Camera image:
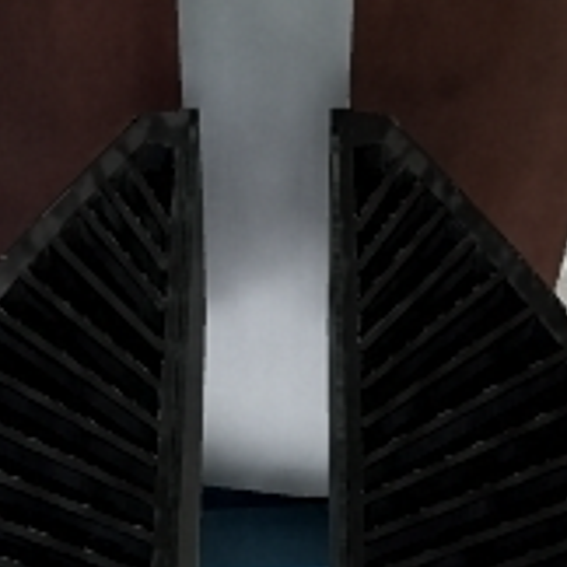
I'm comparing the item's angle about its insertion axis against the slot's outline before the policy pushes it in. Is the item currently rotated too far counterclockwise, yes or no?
No.
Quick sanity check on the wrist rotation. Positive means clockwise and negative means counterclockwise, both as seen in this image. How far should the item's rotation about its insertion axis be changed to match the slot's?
-13°
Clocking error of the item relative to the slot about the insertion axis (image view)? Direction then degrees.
CW 13 deg
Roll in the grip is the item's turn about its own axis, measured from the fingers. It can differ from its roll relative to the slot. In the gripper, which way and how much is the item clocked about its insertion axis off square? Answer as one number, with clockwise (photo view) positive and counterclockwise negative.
6°
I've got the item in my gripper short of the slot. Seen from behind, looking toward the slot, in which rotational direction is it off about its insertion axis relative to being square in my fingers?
Clockwise
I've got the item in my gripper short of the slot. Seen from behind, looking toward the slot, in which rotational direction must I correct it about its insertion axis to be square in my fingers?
Counter-clockwise
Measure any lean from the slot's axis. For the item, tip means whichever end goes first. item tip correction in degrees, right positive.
-4
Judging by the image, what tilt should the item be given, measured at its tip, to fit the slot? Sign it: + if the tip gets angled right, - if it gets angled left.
-4°
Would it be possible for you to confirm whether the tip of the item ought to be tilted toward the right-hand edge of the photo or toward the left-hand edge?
It ought to be tilted toward the left-hand edge.
